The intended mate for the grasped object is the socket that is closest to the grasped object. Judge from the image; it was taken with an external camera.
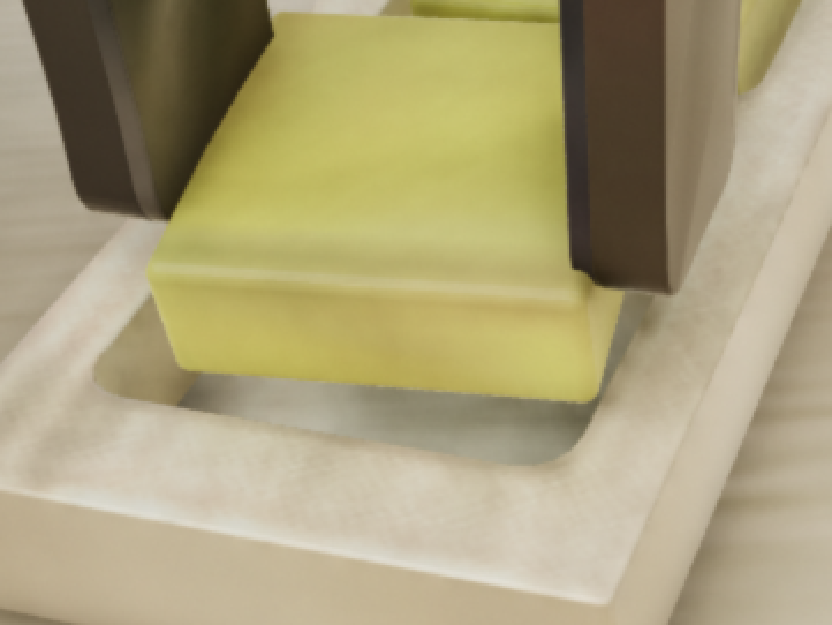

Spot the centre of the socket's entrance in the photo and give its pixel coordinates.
(413, 272)

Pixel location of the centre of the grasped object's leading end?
(435, 247)

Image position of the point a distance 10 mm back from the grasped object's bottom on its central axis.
(415, 149)

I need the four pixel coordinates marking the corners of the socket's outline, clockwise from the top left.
(294, 115), (716, 170), (565, 474), (72, 387)

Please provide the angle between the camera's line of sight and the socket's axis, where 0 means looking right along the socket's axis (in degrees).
54 degrees

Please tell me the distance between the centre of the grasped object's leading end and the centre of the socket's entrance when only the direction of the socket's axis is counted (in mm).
2 mm

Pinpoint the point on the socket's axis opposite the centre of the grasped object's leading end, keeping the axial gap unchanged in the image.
(409, 248)

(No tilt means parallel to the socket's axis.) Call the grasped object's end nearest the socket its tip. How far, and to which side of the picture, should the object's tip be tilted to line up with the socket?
2° to the left

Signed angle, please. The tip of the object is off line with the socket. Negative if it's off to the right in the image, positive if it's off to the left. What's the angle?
-2°

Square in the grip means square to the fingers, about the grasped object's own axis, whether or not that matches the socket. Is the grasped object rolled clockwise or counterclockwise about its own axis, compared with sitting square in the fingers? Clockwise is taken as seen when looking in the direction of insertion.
Counterclockwise

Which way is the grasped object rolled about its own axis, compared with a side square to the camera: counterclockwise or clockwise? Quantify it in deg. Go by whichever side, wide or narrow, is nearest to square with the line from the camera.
Clockwise, 22 degrees

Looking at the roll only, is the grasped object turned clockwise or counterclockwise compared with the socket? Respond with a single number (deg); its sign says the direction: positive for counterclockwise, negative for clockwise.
+7

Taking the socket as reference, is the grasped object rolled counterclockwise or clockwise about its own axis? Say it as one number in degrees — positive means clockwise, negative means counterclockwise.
-7

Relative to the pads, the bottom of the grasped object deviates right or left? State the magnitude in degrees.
0 degrees

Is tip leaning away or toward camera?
away
